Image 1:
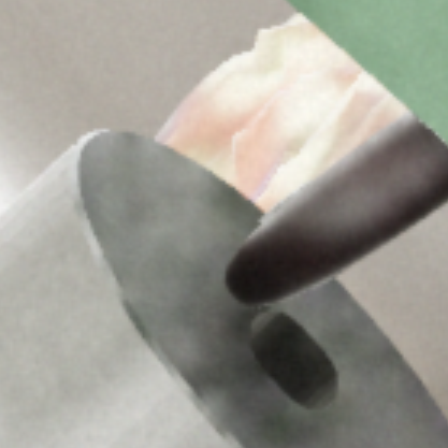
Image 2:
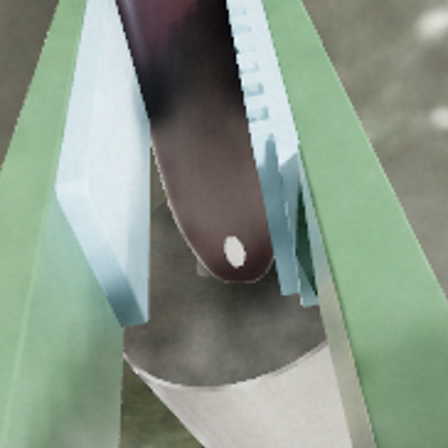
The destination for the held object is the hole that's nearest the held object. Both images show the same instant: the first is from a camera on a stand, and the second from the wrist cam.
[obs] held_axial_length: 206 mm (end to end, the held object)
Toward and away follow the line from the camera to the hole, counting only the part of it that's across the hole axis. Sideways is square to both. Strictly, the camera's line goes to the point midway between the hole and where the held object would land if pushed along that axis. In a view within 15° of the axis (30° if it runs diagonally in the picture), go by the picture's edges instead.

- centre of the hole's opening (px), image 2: [238, 250]
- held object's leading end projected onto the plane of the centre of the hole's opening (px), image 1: [228, 295]
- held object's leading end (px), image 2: [244, 277]
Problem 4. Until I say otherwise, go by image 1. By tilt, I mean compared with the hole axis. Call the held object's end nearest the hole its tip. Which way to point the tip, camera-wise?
Toward the camera.
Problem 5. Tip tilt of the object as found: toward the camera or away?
As found, the tip is tilted 12.9° away from the camera.
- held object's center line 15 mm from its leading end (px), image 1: [351, 208]
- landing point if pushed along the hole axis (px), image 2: [247, 282]
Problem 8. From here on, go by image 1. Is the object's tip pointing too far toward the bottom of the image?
No
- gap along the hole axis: 2 mm
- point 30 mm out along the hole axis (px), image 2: [170, 140]
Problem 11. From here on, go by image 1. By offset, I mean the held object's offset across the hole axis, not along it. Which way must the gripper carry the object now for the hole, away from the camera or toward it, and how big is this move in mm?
Away from the camera, 2 mm.
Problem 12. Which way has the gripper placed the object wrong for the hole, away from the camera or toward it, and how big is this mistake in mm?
Toward the camera, 2 mm.
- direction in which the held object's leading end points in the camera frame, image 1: [-0.72, 0.48, 0.50]
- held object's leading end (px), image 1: [241, 284]
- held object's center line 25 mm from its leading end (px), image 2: [217, 166]
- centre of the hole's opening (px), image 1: [294, 359]
